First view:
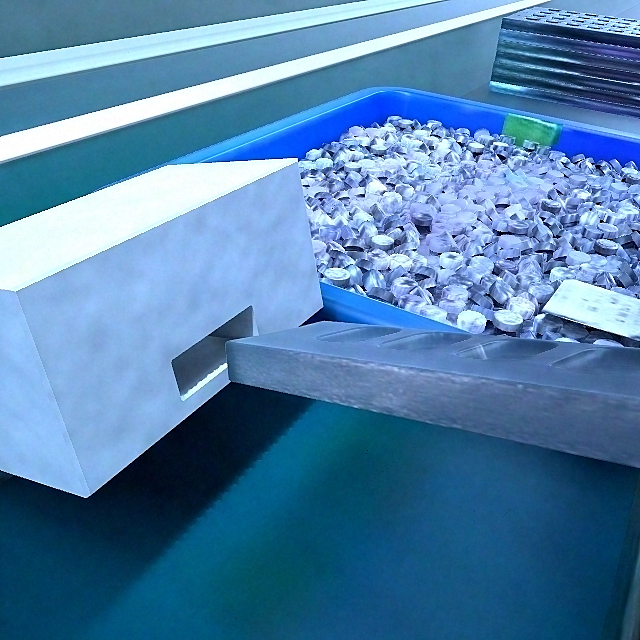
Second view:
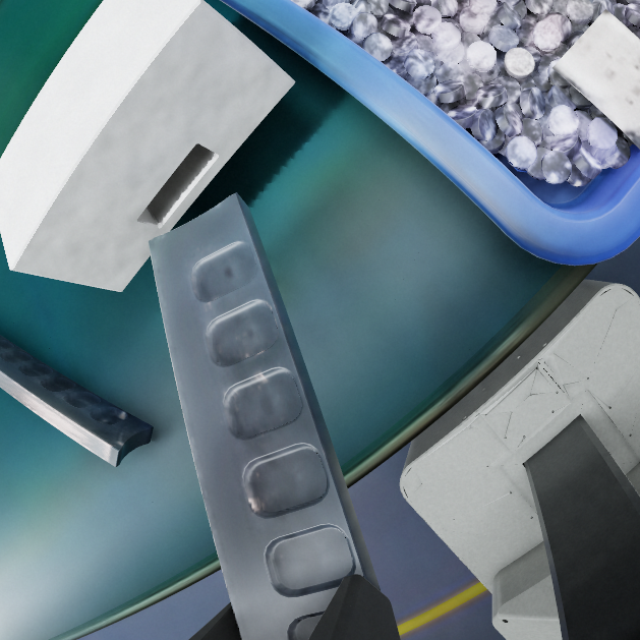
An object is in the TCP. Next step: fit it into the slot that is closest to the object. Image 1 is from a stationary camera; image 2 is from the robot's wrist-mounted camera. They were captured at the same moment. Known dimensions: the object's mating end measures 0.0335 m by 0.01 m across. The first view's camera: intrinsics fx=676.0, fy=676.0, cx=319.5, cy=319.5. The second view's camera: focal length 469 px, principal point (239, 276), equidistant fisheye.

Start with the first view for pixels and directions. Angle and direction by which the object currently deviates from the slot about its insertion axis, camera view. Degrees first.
15° clockwise

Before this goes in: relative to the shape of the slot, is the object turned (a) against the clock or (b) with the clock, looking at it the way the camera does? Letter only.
b

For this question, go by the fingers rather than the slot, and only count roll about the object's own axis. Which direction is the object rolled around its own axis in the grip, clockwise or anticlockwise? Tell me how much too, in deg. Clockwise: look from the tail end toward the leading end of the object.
16° clockwise

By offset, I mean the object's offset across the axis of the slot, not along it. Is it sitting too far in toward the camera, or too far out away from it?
Too far in toward the camera

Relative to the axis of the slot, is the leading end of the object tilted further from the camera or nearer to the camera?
Further

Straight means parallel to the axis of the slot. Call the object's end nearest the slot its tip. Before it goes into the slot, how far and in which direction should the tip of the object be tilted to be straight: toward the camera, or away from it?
15° toward the camera

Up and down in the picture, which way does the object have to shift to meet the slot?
Down

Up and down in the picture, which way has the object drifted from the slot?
Up
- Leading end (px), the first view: (278, 349)
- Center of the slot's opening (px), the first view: (219, 350)
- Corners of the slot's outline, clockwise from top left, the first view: (170, 361), (251, 304), (260, 341), (182, 402)
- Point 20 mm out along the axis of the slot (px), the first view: (277, 358)
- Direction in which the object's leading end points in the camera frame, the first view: [-0.68, -0.06, 0.73]
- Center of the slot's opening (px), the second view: (177, 188)
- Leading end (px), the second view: (198, 223)
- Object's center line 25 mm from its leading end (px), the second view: (215, 287)
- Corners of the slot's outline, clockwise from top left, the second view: (197, 142), (219, 155), (160, 228), (136, 220)
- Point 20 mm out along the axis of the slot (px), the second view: (202, 223)
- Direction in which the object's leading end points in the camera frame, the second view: [-0.25, -0.81, 0.53]
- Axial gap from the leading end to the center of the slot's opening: 21.1 mm
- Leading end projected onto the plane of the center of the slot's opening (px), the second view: (171, 185)
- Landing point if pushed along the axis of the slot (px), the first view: (216, 341)
